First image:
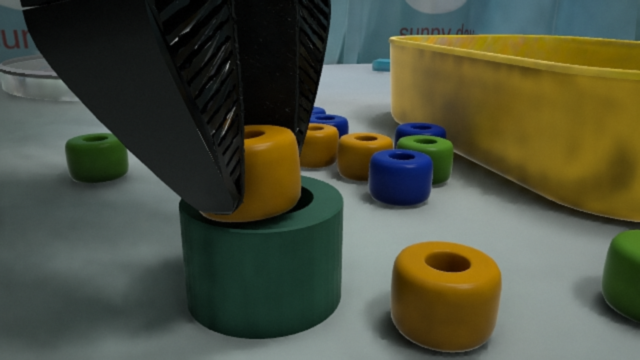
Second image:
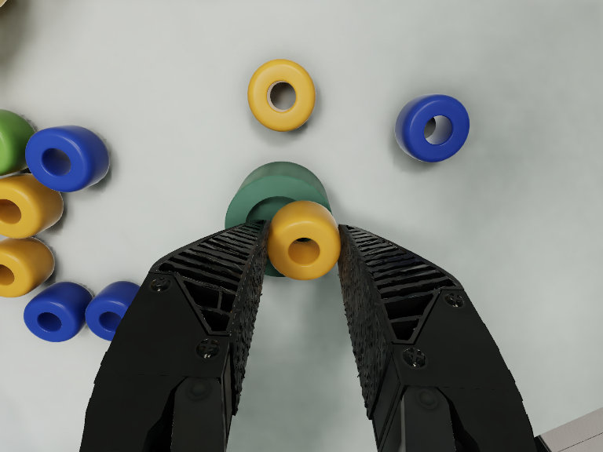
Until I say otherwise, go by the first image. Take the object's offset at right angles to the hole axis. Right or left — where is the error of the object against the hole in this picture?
Left
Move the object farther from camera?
Yes
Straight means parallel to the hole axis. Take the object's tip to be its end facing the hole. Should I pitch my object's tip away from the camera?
Yes.
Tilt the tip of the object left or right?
Left
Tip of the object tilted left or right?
Right
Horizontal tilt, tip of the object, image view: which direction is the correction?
Left
